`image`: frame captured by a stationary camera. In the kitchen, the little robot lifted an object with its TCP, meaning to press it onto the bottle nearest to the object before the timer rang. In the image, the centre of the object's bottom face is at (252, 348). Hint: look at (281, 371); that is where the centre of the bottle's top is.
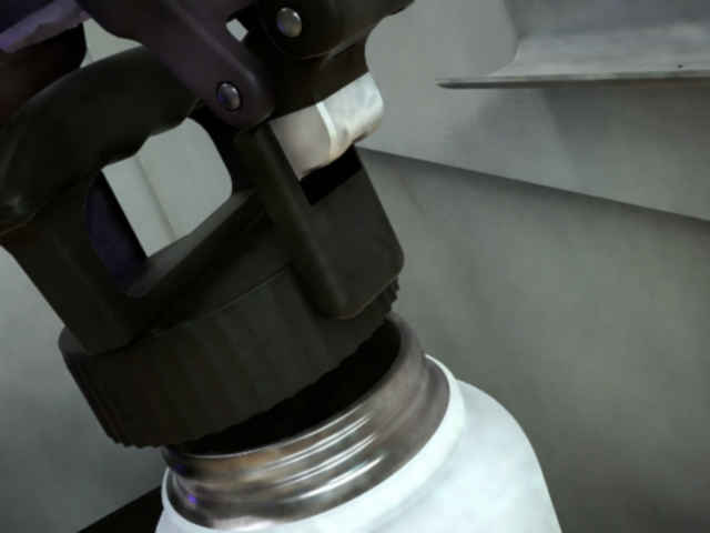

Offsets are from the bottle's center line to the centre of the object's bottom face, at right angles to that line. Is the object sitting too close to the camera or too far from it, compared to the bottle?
Too far

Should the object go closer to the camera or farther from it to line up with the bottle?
Closer

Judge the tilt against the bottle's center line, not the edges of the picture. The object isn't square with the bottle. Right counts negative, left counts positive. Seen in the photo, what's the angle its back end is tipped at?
5°

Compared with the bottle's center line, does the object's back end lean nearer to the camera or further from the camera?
Further

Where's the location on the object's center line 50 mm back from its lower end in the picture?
(138, 137)

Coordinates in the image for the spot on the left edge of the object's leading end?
(105, 426)

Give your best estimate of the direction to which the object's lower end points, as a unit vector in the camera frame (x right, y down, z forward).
[0.42, 0.86, 0.31]

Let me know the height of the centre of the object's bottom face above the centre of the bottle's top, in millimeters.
6 mm

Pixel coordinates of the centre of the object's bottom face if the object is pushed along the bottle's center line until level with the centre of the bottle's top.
(262, 371)

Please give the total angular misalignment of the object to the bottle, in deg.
6°
